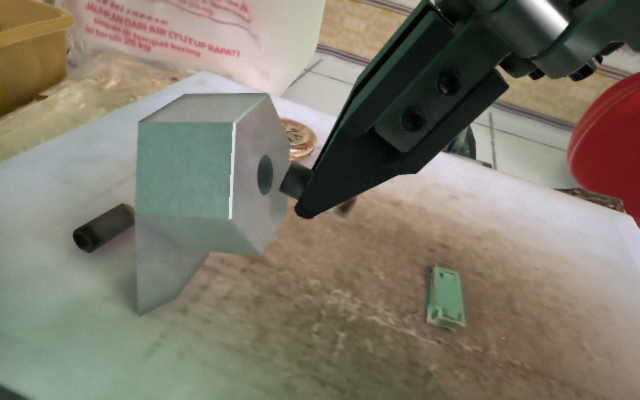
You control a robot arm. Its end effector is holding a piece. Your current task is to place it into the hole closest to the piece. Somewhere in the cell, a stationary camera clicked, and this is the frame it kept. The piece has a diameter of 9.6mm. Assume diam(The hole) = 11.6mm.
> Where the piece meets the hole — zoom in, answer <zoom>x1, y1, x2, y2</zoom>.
<zoom>240, 110, 370, 240</zoom>
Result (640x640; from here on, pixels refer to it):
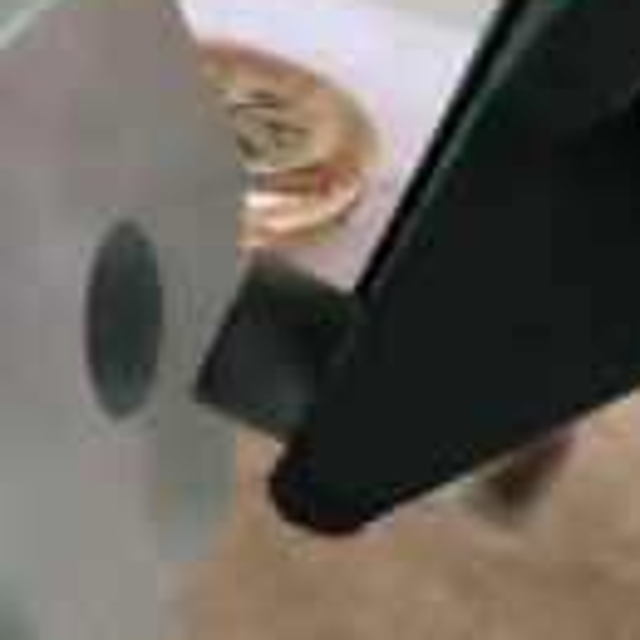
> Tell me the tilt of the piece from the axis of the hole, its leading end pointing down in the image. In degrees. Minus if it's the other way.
-23
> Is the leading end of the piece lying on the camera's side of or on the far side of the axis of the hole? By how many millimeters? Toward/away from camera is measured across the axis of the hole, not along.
far side, 0.3 mm
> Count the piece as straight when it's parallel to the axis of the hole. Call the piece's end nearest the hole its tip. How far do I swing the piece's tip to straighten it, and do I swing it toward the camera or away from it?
21°, away from the camera
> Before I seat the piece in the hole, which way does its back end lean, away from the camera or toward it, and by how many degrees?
Away from the camera, by 21 degrees.
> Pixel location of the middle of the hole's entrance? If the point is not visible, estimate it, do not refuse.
[125, 320]
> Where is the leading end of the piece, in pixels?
[222, 323]
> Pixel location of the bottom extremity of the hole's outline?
[121, 420]
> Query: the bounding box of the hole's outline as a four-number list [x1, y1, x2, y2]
[84, 221, 162, 419]
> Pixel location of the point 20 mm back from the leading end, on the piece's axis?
[535, 473]
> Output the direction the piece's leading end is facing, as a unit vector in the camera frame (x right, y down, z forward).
[-0.90, -0.43, -0.12]
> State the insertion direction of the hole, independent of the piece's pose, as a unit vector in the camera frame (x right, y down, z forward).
[-0.96, -0.05, 0.26]
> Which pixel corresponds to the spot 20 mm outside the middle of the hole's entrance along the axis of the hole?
[463, 334]
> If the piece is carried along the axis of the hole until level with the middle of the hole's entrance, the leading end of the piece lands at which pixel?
[127, 319]
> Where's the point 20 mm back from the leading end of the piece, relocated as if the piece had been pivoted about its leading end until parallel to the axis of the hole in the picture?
[569, 337]
